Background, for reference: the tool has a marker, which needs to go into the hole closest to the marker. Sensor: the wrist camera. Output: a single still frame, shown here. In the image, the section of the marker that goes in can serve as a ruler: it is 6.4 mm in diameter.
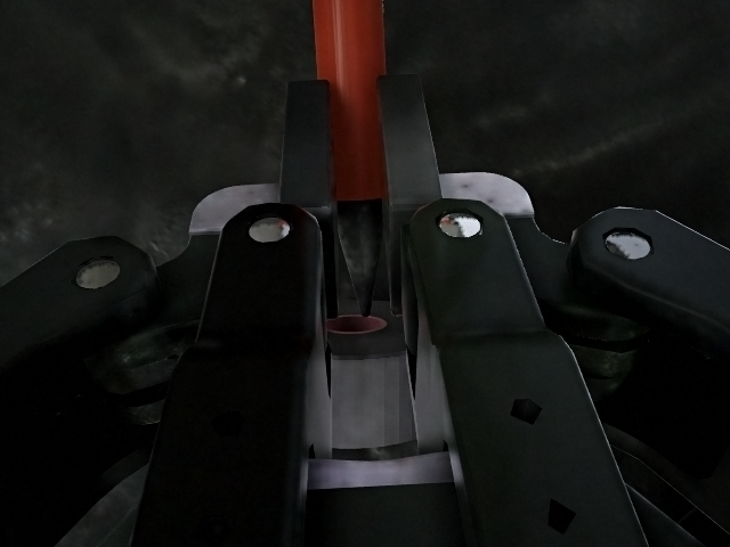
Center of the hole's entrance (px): (352, 323)
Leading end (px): (366, 316)
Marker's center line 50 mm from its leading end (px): (349, 36)
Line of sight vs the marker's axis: 75°
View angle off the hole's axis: 74°
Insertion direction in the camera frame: [0.01, 0.98, 0.20]
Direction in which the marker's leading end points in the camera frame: [0.06, 0.98, 0.19]
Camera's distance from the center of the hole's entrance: 12.9 cm
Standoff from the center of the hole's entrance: 2 mm
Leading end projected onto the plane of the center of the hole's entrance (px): (366, 327)
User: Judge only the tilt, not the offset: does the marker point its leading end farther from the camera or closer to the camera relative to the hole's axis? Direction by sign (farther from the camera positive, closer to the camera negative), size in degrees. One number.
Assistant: -1
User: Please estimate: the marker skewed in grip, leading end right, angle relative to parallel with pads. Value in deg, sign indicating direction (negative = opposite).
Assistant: 1
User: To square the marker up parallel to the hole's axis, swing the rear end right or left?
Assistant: Right
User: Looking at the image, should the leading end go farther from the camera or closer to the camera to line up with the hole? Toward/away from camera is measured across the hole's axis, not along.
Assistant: Farther
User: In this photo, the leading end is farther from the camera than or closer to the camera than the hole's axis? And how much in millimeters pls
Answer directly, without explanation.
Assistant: Closer, 2 mm
